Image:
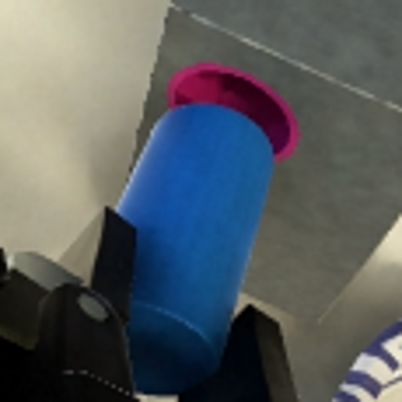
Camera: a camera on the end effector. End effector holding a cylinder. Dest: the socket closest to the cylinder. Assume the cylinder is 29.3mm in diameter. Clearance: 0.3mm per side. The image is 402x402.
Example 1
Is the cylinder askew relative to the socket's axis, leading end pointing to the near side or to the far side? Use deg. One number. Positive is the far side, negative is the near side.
+14

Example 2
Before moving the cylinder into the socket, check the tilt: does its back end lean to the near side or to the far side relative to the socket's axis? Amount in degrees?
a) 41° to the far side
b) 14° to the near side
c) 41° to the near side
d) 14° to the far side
b
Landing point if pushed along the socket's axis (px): (231, 117)

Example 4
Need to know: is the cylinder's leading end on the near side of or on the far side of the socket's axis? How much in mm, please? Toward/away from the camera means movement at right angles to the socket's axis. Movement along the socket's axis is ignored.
Far side, 0.4 mm
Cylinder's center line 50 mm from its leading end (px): (154, 310)
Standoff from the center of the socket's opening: 11.4 mm
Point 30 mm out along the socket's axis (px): (178, 210)
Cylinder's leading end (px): (212, 151)
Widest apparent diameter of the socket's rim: 124 px
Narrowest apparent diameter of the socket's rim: 75 px

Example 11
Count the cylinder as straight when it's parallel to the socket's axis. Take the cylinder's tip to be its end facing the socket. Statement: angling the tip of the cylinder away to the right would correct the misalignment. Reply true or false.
true

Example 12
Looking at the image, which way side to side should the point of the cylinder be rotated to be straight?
Right
